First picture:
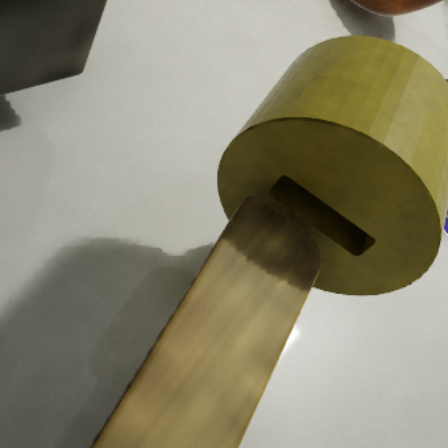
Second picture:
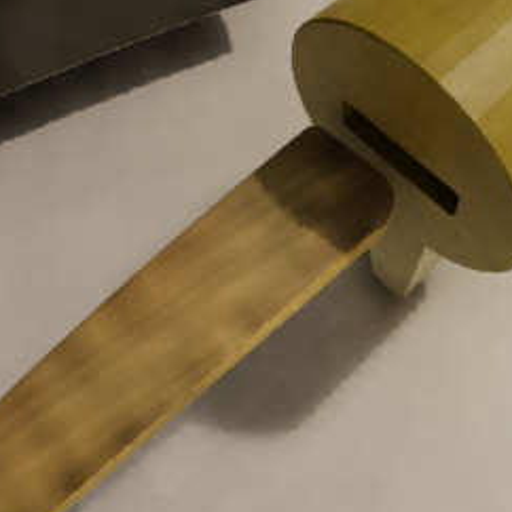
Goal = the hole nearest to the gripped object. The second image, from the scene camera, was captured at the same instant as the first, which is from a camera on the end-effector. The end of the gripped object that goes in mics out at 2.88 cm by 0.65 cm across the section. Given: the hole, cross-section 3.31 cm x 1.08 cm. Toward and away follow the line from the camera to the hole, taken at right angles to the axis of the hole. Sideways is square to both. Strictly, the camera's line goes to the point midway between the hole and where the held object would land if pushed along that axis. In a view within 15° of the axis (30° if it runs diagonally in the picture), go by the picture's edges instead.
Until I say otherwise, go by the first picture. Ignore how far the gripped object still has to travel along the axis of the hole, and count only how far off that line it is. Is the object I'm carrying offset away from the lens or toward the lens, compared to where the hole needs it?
It's offset away from the lens.

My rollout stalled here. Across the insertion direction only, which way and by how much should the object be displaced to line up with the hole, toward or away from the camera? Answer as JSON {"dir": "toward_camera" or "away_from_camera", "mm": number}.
{"dir": "toward_camera", "mm": 6.1}

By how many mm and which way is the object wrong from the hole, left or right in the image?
7.8 mm left

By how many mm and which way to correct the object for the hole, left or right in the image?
7.8 mm right

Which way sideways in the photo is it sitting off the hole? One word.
left

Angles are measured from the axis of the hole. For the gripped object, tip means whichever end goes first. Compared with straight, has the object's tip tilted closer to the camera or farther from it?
Farther from the camera.

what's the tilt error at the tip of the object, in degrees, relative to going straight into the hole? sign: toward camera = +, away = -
-3°

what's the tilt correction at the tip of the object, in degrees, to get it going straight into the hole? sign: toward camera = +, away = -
+3°
